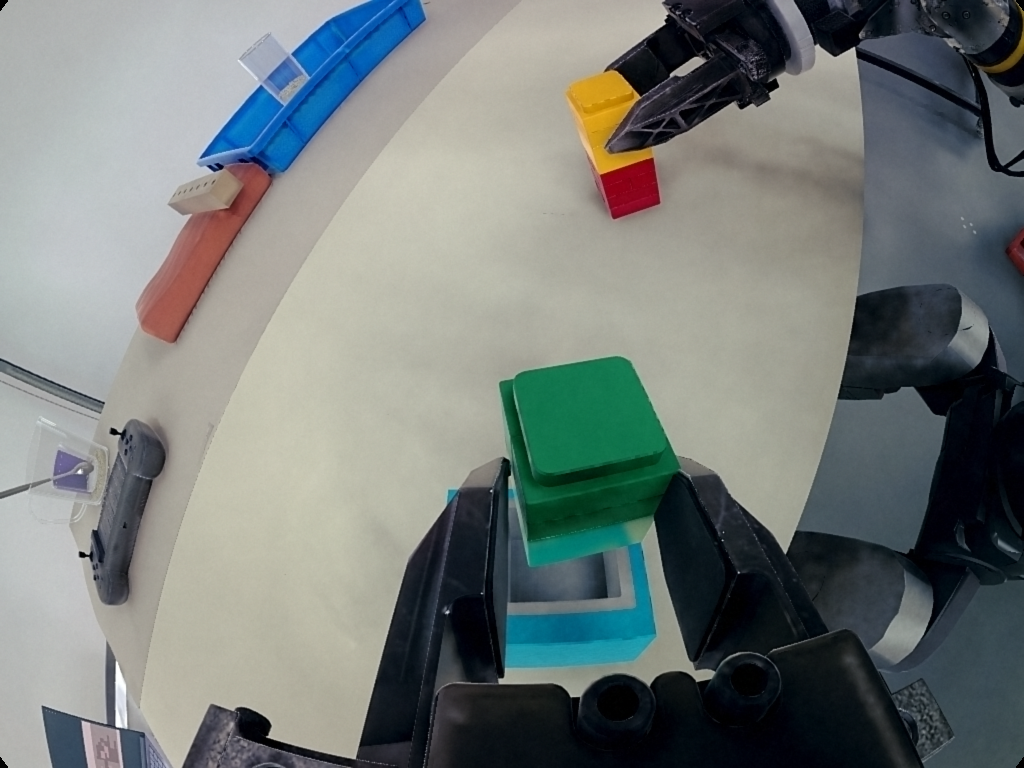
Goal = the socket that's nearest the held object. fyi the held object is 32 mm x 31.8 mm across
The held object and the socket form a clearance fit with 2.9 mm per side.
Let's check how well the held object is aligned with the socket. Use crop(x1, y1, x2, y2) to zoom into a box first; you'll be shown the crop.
crop(350, 330, 720, 700)
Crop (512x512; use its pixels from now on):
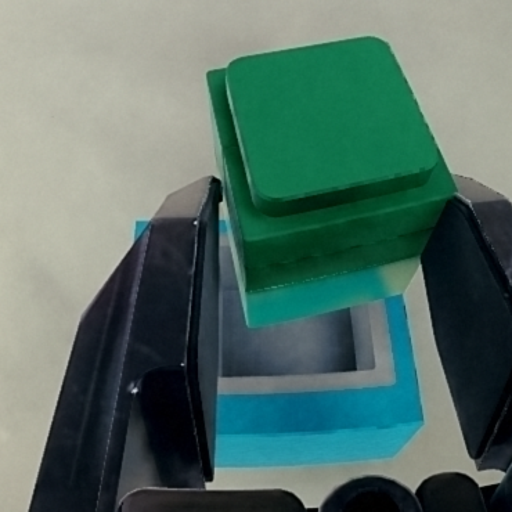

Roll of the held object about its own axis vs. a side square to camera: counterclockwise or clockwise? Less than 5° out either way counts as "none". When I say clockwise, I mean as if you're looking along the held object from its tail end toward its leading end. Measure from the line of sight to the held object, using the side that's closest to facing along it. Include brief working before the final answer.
Across its leading end, its midline runs from (232, 256) to (383, 224)
Square to the camera, that would run from (232, 228) to (386, 251)
So it's rolled about 22° counterclockwise
Final answer: counterclockwise

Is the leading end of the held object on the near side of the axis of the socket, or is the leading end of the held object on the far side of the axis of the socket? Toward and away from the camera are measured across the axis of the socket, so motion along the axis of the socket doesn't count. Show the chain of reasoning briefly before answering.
Leading end at (309, 240), socket at (292, 305)
Gap along the axis ≈ 33.4 mm
Pushed straight in, it lands at (300, 312)
Its miss has a component of 5.8 px to the near side
Scale that way ≈ 3.54 px/mm
Offset = 5.8 / 3.54 = 1.6 mm
Final answer: near side

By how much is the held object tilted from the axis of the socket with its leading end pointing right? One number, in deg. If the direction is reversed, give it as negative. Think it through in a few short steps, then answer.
Leading end at (309, 240)
30 mm back along its center line: (321, 159)
If it were straight, that would be at (320, 142)
The difference has a component of 2.8 px right
At about 6.1 px/mm, that's 2.8 / 6.1 = 0.5 mm
Its tail end leans asin(0.5 / 30) = 1° that way, so its leading end points left
Final answer: -1

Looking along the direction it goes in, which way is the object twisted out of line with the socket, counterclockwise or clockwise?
It's twisted 10° counterclockwise out of line.

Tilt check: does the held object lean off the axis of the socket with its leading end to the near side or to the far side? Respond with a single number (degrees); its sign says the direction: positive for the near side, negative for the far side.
-7

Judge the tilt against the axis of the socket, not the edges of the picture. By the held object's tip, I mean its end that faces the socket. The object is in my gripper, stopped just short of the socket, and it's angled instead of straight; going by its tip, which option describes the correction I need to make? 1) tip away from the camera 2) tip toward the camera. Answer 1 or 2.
2

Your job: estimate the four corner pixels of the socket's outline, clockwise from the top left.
(217, 245), (358, 240), (376, 369), (216, 377)

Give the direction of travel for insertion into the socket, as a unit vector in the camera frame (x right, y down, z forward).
[0.05, 0.75, 0.66]

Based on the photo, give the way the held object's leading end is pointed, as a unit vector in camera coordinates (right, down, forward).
[0.05, 0.66, 0.75]

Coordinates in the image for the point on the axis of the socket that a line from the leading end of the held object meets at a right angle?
(300, 233)
